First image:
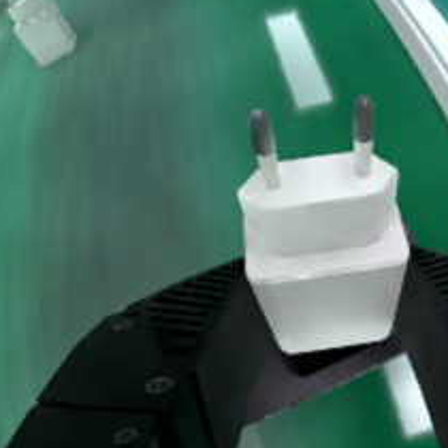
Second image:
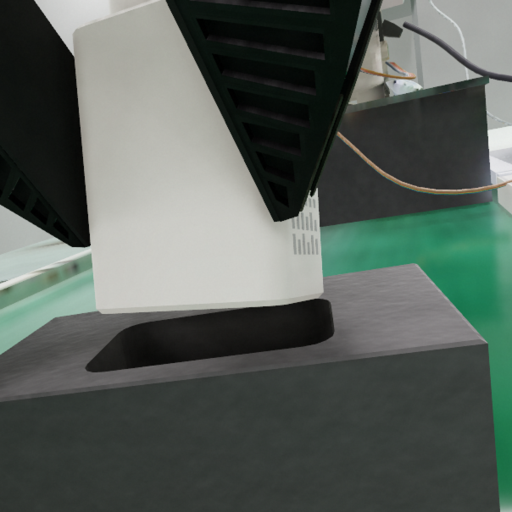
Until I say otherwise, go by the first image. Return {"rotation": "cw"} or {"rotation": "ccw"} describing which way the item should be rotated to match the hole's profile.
{"rotation": "ccw"}
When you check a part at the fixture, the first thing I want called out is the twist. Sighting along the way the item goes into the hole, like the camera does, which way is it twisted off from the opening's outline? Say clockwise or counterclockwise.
clockwise
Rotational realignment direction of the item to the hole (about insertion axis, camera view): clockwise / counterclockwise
counterclockwise
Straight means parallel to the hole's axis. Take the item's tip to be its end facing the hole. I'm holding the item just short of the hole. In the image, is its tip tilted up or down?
Down
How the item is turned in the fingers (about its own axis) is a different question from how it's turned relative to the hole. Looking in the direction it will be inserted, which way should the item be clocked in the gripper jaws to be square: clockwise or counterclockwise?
Clockwise
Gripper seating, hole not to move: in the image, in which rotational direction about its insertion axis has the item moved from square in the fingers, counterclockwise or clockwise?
Counterclockwise
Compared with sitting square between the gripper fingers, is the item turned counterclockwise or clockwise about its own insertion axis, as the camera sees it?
Counterclockwise
